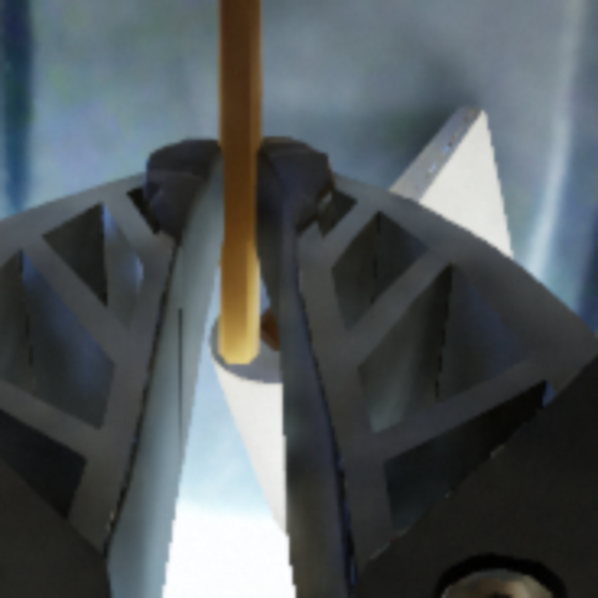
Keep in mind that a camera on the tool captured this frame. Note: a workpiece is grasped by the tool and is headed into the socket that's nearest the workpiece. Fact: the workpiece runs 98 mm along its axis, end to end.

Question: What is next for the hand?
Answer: Tilt the workpiece's tail end 15° left and 3° away from the camera, pivoting on its leading end. Move the workpiece 8.6 mm right and 6.2 mm away from the camera. Then slide it straight in.
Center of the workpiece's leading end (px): (238, 353)
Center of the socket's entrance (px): (299, 320)
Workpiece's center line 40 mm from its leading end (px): (240, 69)
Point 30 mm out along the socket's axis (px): (240, 131)
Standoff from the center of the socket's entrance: 2.8 mm
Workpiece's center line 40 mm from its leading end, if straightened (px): (144, 79)
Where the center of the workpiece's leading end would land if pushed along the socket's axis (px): (244, 368)
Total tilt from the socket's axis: 15°
